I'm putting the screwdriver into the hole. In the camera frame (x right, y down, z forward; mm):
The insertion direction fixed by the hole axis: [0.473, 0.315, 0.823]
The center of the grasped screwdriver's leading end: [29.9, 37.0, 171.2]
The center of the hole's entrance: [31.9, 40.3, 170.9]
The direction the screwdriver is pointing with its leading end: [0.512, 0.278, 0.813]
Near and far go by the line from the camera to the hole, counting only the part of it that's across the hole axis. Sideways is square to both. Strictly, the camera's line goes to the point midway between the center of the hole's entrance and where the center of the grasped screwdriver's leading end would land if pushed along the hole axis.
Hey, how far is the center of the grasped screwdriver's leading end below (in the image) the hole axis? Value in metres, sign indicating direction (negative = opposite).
-0.0023
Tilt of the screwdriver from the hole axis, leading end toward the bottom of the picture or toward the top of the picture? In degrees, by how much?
Up, 3°
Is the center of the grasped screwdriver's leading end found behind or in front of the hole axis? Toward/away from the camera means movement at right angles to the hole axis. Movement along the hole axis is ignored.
Behind
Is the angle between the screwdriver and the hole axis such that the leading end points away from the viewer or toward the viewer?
Toward
